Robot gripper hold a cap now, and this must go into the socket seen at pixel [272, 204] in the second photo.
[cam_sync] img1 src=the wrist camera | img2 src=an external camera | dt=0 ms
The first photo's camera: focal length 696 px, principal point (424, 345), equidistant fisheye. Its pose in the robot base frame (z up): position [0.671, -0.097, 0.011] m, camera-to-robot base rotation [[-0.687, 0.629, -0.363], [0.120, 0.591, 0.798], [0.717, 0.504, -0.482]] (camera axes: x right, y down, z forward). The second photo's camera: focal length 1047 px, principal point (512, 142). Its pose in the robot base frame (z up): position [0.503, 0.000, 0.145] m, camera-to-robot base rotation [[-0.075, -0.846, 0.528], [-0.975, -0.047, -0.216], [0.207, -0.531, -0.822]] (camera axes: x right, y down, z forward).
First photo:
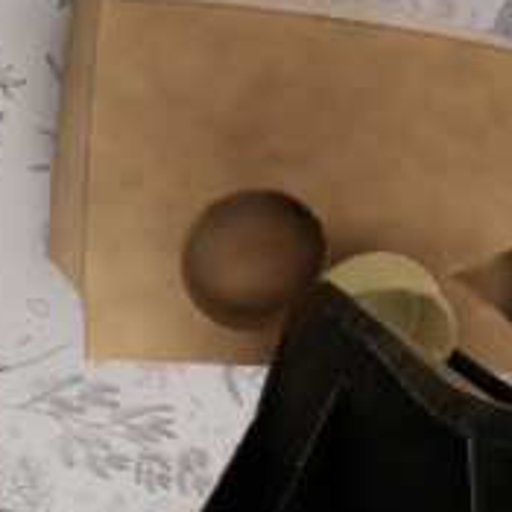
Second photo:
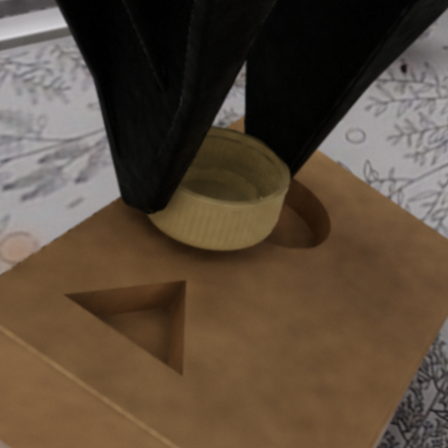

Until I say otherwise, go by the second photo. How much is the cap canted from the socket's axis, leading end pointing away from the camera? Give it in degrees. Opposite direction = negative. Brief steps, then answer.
If it were straight, the cap would be seen about 56° from end-on
It's seen about 54° from end-on
Its rear end leans 56 - 54 = 2° towards the camera, so its leading end points away from the camera
So: +2
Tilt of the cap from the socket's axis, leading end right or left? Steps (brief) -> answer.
Leading end at (209, 211)
10 mm back along its center line: (219, 176)
If it were straight, that would be at (228, 178)
The difference has a component of 9.3 px left
At about 4.6 px/mm, that's 9.3 / 4.6 = 2.0 mm
Its rear end leans asin(2.0 / 10) = 12° that way, so its leading end points right
So: right
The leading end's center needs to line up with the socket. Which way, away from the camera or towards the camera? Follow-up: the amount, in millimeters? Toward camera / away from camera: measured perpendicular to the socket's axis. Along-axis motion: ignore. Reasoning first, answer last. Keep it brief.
The second photo: leading end at (209, 211), socket at (272, 204)
The first photo: leading end at (369, 309), socket at (255, 263)
Let g be the gap along the axis, d the offset away from the second photo's camera, and s the offset to the right in the second photo
s ≈ -11.9 mm
In the second photo it looks -8.3 mm out along the axis: 0.84 g + 0.54 d + 0.01 s = -8.3
In the first photo it looks 22.5 mm across the axis (right is positive): -1.0 d + 0.04 s = 22.5
Solving: g = 5.0 mm, d = -23.0 mm
So: away, 23.0 mm
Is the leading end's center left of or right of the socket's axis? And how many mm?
left, 11.9 mm
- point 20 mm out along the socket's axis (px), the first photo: (261, 299)
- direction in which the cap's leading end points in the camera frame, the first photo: [-0.32, -0.60, 0.73]
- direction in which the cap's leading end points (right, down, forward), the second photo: [-0.34, 0.82, 0.46]
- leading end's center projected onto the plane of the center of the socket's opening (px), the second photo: (201, 227)
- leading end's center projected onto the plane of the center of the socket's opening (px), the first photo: (364, 300)
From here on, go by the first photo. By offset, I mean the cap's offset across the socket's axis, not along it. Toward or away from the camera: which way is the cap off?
Away from the camera
